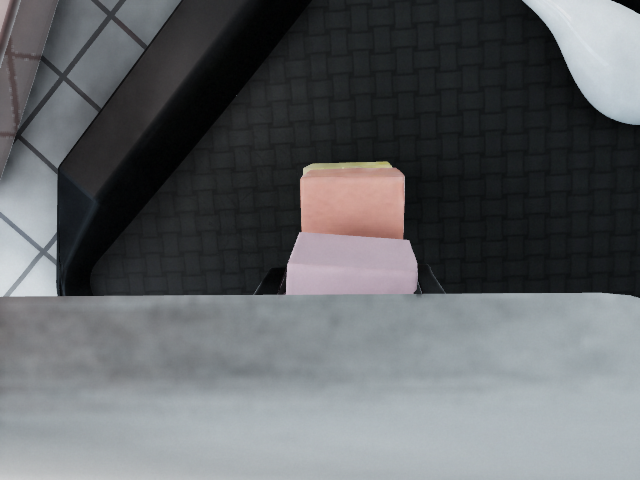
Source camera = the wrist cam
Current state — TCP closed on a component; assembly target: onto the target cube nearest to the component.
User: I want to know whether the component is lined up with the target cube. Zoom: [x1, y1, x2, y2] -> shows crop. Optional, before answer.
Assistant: [210, 120, 540, 450]
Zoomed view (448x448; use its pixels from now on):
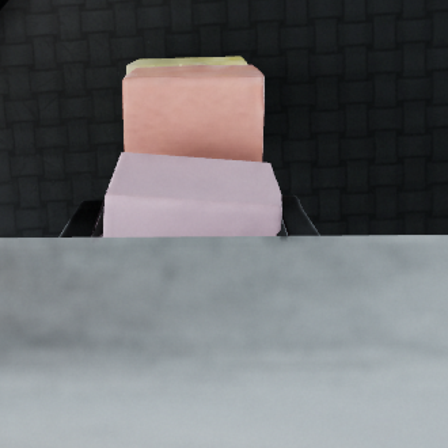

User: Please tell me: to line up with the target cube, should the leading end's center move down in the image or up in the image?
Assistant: Up

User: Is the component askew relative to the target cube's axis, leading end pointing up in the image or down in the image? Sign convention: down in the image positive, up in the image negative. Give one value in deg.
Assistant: -4

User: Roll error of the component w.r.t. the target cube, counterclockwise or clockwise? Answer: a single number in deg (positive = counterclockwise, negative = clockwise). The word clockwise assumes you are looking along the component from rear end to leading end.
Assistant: -6

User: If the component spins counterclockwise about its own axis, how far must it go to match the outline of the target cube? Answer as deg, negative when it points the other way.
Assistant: +6
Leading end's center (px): (190, 227)
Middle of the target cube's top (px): (193, 146)
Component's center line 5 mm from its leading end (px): (189, 234)
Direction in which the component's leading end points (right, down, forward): [0.06, -0.25, 0.97]
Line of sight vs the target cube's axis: 10 degrees

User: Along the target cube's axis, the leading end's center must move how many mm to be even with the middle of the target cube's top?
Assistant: Can't tell exactly from nearly end-on: roughly 10 to 31 mm. A side view would settle it.
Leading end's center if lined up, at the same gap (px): (192, 157)
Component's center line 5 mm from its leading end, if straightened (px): (189, 233)
